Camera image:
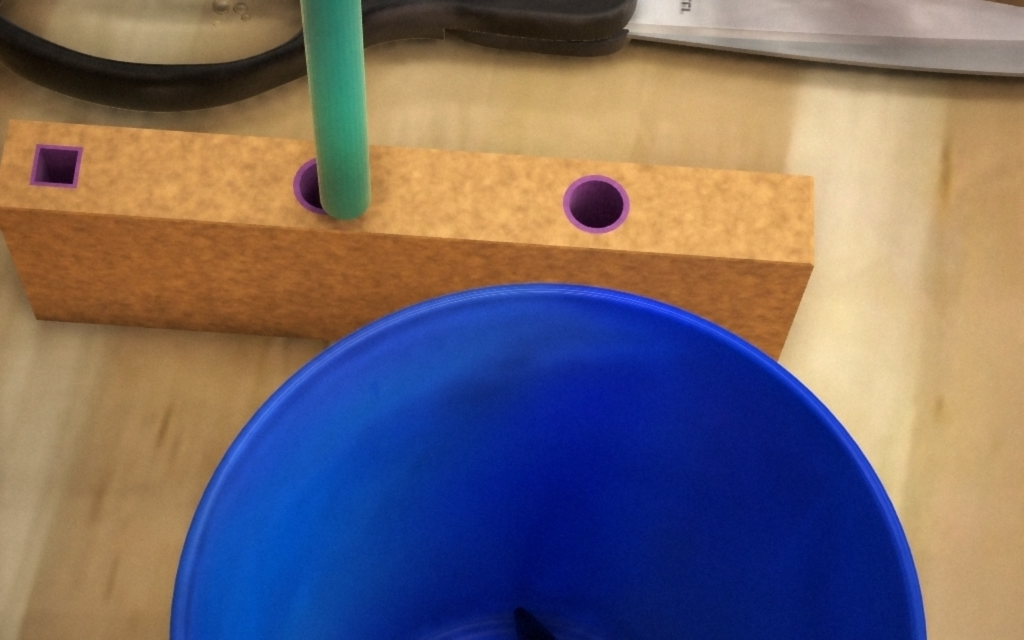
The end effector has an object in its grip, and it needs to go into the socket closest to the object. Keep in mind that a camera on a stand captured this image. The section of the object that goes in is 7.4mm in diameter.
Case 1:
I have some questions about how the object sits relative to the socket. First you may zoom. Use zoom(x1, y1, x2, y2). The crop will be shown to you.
zoom(230, 120, 430, 320)
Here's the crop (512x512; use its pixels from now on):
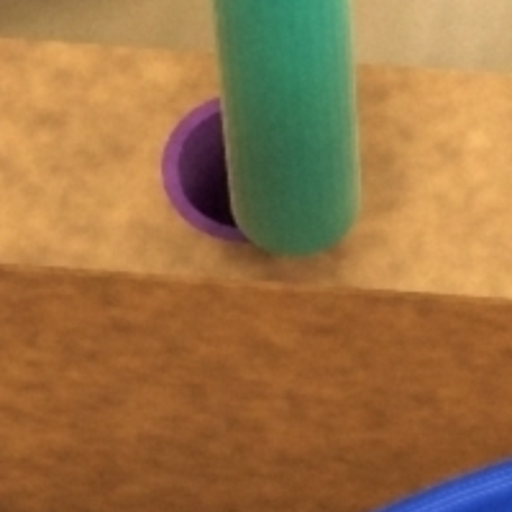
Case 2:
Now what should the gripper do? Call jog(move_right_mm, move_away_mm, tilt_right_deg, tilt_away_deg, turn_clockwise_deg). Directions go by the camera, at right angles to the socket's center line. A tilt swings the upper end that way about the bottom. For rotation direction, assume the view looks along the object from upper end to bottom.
jog(-2.6, 4.6, 0, 0, 0)
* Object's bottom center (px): [296, 211]
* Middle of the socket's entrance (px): [247, 166]
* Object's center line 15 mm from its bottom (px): [287, 83]
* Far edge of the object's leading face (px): [292, 155]
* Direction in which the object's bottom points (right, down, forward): [-0.04, 0.41, 0.91]
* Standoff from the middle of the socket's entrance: 3 mm
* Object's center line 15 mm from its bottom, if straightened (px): [287, 81]
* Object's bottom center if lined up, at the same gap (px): [245, 144]
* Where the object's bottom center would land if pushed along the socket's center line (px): [298, 233]
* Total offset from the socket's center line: 5 mm
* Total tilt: 0 degrees
